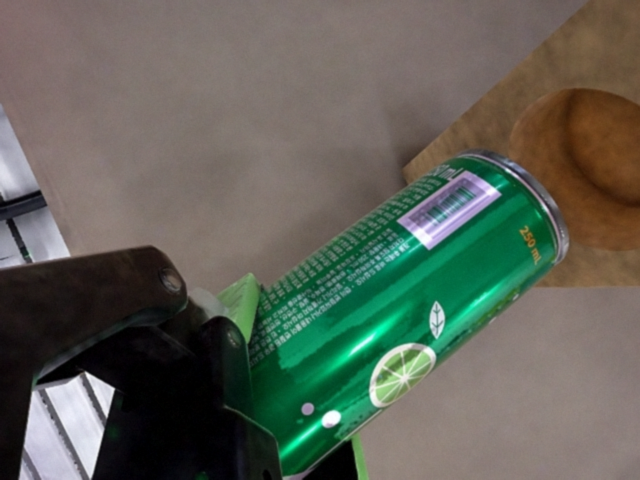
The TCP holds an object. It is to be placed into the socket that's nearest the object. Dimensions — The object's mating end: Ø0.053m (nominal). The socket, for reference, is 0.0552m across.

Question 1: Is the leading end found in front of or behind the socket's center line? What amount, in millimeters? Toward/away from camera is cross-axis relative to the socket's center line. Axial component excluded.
behind, 18 mm

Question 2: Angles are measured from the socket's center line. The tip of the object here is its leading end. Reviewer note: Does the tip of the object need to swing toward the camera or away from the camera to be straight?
The tip needs to swing 4.6° away from the camera.

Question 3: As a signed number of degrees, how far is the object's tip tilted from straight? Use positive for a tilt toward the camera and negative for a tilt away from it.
+4.6°

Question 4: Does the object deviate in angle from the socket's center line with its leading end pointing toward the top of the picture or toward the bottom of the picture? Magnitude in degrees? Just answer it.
up, 5.3°

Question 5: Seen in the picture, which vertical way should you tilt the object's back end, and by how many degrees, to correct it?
Up, 5.3°

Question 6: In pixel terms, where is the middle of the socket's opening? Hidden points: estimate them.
(580, 175)

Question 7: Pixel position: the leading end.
(500, 209)

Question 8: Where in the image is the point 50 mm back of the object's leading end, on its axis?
(392, 293)

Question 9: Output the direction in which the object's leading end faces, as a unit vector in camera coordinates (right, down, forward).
[0.80, -0.58, 0.13]

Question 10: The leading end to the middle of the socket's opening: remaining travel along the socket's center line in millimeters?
17 mm

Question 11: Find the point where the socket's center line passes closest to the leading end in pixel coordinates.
(541, 200)

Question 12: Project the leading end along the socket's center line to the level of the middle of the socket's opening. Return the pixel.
(536, 187)

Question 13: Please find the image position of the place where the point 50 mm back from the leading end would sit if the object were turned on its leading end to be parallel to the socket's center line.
(386, 280)
